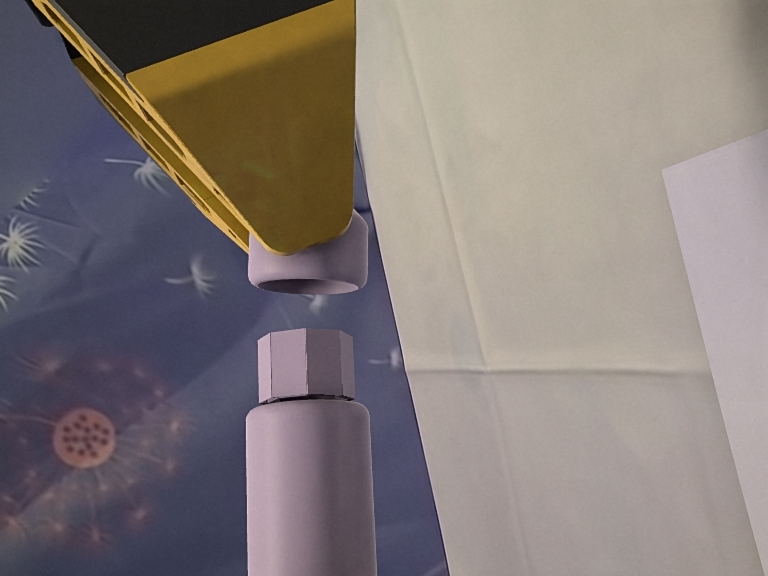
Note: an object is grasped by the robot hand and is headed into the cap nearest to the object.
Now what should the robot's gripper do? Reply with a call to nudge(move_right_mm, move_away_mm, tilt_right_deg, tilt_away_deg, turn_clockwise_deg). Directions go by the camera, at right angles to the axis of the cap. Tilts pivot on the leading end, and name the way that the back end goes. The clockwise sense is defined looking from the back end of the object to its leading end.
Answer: nudge(0.3, 0.6, -3, 7, 0)
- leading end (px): [305, 338]
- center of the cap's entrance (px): [308, 286]
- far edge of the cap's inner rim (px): [307, 294]
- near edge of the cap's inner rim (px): [308, 278]
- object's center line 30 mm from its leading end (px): [310, 510]
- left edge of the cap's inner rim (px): [256, 285]
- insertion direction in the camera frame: [0.01, -0.99, 0.15]
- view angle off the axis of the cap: 81°
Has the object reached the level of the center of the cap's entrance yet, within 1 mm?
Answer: no
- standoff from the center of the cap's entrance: 9.5 mm
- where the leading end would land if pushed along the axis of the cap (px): [306, 286]
